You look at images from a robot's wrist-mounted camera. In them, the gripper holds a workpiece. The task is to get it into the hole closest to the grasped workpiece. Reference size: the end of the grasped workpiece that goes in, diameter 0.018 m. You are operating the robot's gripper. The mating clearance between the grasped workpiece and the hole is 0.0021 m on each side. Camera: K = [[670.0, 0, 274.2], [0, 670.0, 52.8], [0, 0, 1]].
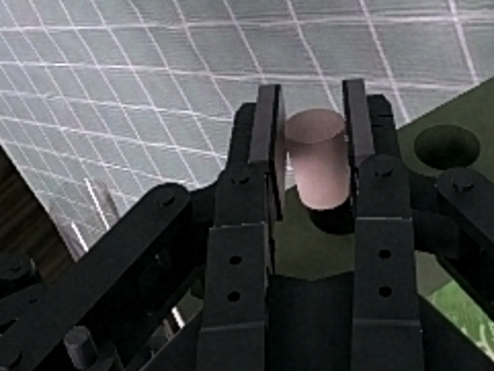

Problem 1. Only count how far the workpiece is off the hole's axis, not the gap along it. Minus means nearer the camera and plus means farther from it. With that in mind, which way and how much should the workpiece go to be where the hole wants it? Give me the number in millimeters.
-3 mm
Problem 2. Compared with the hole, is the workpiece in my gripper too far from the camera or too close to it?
It's too far from the camera.
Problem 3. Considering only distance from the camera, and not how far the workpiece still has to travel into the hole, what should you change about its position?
Move it closer to the camera
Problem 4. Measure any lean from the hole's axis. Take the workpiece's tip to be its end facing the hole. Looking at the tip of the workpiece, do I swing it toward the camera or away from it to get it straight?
Away
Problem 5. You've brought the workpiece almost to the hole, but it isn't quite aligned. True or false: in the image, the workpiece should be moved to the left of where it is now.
False
